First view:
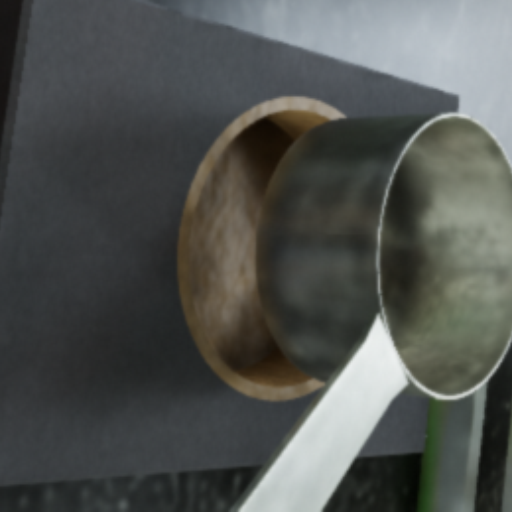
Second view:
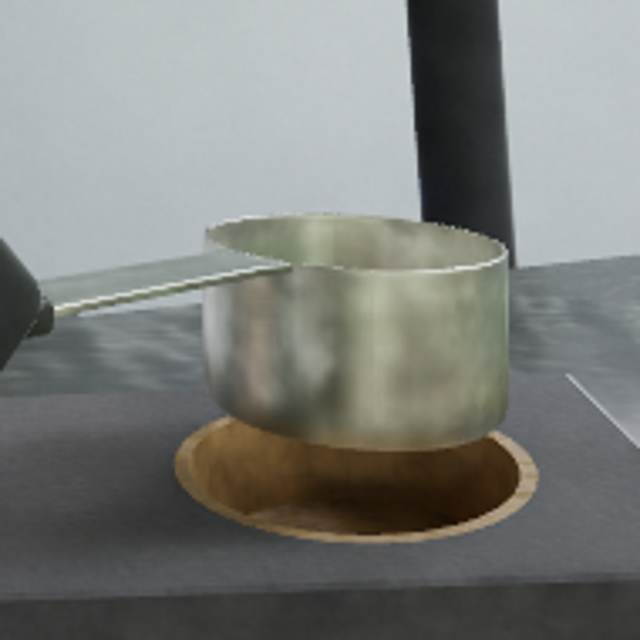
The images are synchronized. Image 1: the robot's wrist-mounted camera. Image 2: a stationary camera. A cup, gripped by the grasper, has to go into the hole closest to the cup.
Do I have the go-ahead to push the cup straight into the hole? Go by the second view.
Not yet. Swing the cup's tail end 3.9° left and 3.7° to the near side, pivoting on its leading end. Then slide it straight in.
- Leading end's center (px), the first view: (332, 249)
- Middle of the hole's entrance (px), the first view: (295, 247)
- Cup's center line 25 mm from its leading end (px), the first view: (465, 254)
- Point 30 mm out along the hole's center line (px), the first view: (439, 263)
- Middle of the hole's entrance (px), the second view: (350, 462)
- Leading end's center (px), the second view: (352, 408)
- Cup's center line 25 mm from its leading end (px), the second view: (352, 231)
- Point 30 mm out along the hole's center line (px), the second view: (335, 253)
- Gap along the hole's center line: 7.6 mm
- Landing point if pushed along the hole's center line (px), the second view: (356, 461)
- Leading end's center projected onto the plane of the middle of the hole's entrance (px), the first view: (299, 245)

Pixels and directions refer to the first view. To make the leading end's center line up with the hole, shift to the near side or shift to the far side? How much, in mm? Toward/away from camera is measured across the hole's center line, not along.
Near side, 0.9 mm

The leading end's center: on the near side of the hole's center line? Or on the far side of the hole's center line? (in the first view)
Far side
